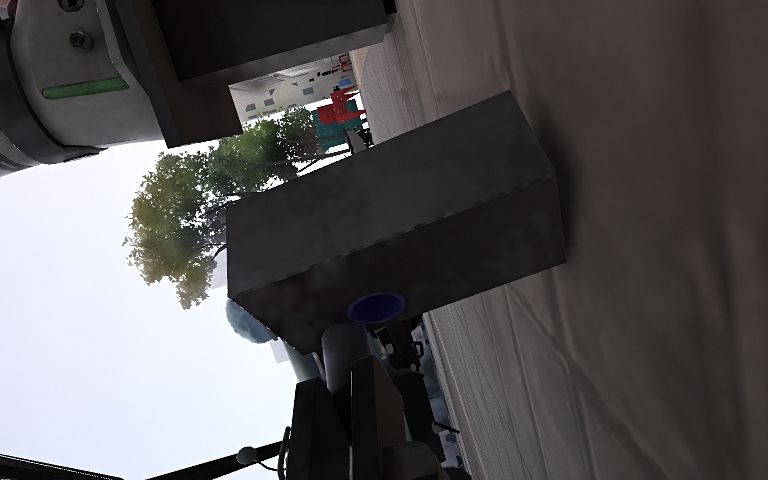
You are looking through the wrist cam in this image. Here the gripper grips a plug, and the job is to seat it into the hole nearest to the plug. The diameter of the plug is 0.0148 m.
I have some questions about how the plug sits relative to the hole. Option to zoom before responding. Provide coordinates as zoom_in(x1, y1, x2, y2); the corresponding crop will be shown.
zoom_in(280, 270, 460, 450)
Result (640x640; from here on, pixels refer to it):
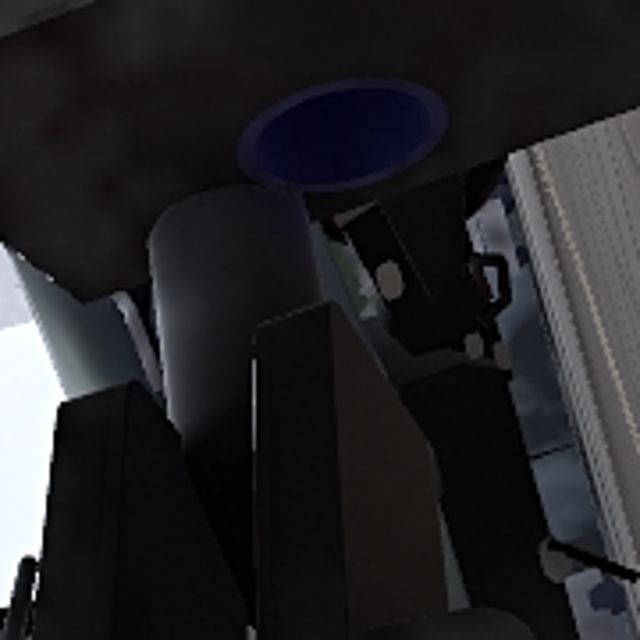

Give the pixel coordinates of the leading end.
(227, 211)

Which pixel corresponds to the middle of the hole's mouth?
(343, 137)

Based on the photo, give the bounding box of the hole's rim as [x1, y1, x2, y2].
[254, 87, 430, 184]

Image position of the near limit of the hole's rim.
(336, 91)

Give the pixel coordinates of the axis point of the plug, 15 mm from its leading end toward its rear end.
(252, 365)

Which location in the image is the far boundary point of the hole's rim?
(349, 180)

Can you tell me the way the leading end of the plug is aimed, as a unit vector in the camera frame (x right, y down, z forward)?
[-0.18, -0.78, 0.60]

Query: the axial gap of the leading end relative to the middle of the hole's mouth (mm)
3.3 mm

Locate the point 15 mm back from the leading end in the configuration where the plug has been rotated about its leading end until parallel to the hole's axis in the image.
(254, 364)

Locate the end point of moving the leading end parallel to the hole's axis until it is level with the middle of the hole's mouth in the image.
(222, 179)

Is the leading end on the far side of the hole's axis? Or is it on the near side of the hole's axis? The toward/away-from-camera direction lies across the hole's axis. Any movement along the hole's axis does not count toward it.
far side

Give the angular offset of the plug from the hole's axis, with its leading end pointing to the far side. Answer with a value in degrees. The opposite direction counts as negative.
0

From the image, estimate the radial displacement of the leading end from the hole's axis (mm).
11.9 mm
